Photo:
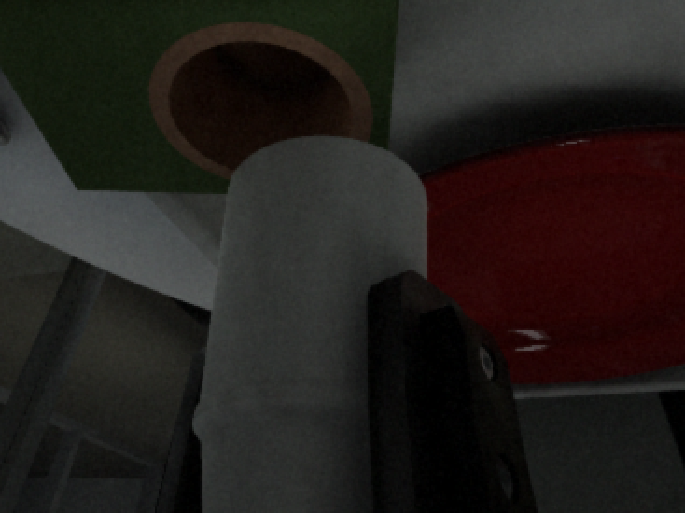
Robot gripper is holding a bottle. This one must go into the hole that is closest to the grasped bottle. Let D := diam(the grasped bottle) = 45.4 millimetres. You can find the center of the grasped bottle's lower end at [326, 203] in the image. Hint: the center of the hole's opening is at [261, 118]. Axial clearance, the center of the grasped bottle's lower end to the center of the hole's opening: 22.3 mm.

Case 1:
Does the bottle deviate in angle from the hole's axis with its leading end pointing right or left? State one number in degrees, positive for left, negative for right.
+1

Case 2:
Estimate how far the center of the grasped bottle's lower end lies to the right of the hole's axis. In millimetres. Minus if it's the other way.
+19

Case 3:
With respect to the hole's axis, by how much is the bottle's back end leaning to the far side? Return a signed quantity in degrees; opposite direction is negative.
-1

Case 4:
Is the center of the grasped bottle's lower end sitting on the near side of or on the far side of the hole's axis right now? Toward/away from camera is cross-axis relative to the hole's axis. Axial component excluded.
Far side

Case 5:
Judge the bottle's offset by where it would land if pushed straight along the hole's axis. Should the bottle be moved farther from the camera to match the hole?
No
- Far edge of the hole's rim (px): [257, 175]
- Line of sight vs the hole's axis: 45°
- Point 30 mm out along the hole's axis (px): [240, 214]
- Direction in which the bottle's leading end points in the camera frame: [0.06, -0.73, 0.68]
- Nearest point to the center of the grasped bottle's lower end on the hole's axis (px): [246, 186]
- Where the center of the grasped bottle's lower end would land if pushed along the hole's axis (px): [332, 135]
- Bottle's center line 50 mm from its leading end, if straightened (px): [307, 444]
